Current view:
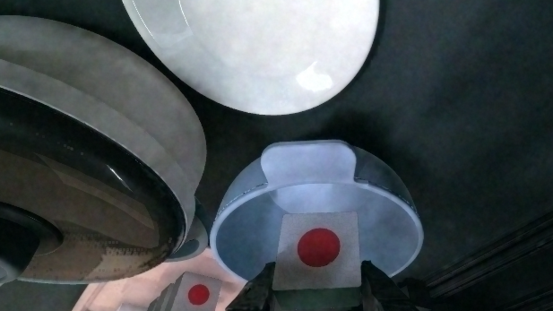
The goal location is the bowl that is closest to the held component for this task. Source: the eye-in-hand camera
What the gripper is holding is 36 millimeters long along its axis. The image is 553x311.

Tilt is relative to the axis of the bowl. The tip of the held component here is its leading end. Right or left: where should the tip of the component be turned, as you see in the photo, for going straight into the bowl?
left
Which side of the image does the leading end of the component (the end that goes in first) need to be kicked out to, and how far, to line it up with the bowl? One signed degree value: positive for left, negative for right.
1.6°
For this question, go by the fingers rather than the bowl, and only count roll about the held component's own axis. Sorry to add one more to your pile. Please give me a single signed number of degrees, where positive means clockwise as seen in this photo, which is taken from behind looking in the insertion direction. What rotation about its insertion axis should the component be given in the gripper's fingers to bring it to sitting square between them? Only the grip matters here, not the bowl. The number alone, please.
5.9
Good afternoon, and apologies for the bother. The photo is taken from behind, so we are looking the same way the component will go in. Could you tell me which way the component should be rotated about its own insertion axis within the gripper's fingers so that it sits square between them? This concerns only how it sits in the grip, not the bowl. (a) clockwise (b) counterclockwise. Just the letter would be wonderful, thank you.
a
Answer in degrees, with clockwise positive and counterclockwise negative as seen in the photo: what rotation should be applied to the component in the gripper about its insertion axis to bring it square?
+5.9°
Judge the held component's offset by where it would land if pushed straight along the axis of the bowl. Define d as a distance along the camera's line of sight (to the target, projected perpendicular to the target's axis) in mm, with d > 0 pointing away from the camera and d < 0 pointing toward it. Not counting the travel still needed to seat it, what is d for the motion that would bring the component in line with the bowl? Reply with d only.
28
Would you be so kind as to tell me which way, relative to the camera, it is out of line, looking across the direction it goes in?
Toward the camera
